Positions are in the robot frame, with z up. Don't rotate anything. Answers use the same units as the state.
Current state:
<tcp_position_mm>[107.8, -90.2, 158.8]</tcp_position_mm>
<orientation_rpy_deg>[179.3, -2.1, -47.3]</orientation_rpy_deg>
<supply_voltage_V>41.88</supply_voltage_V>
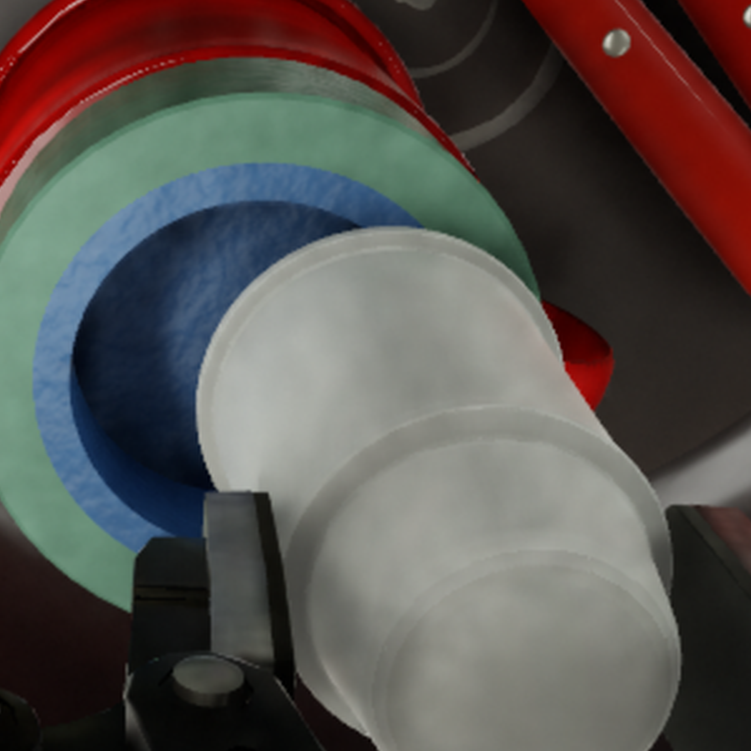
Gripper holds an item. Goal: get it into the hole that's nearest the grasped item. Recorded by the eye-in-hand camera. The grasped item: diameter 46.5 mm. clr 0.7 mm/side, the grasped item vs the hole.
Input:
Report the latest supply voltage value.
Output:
41.88 V

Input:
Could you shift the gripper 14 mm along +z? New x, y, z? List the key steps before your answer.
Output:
Now at [107.8, -90.2, 158.8]
Move by [0.0, 0.0, 14.0]
x: 107.8 + 0.0 = 107.8
y: -90.2 + 0.0 = -90.2
z: 158.8 + 14.0 = 172.8
=> [107.8, -90.2, 172.8]
